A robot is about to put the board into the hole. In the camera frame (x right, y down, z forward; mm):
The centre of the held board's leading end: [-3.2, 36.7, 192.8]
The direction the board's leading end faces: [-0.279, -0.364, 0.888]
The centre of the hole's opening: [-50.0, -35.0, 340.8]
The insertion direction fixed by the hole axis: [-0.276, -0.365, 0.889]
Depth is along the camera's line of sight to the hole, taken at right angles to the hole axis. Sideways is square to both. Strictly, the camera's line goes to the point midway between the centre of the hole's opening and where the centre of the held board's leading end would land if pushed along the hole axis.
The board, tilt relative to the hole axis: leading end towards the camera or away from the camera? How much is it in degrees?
0.0°

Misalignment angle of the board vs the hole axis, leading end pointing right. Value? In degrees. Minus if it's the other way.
-0.2

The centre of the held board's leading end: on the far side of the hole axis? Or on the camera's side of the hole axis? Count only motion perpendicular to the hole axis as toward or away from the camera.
far side
